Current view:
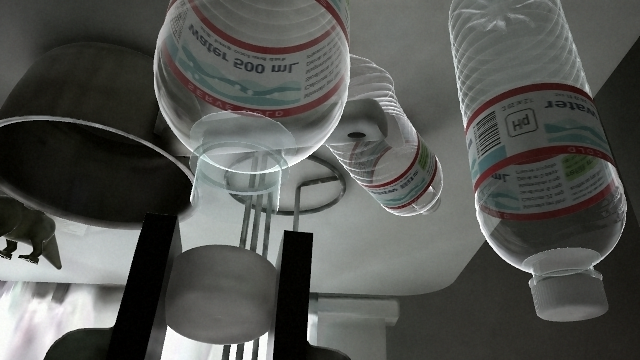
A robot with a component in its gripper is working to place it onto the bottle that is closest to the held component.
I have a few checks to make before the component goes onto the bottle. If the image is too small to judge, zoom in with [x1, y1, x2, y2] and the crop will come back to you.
[90, 10, 430, 350]
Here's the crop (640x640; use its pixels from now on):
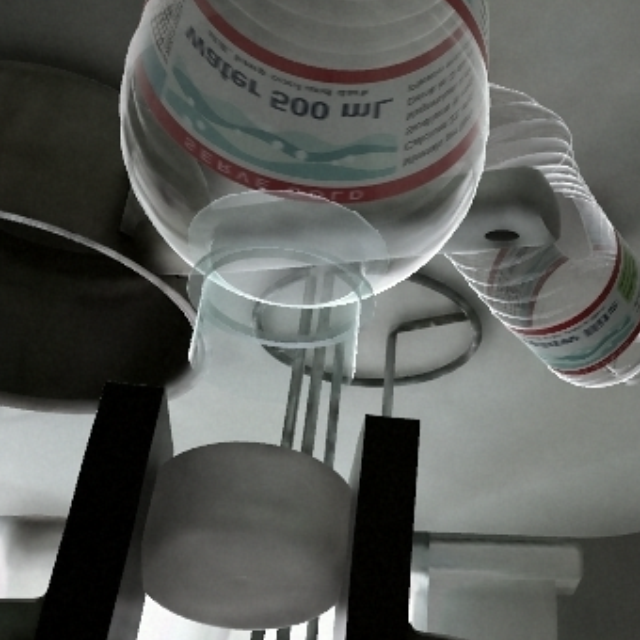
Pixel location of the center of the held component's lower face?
(253, 506)
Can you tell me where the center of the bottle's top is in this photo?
(281, 303)
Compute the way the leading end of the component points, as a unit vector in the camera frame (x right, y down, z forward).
[-0.01, -0.69, 0.72]
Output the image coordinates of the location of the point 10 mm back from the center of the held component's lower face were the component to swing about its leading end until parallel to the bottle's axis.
(242, 581)
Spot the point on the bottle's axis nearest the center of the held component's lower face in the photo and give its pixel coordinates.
(252, 506)
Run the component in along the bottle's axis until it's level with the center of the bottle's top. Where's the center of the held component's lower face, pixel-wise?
(282, 303)
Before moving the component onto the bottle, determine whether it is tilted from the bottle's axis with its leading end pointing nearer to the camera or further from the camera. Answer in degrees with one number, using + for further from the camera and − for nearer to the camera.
+15
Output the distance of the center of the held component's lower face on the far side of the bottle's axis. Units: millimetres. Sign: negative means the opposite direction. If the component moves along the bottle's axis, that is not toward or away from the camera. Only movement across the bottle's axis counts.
0.0
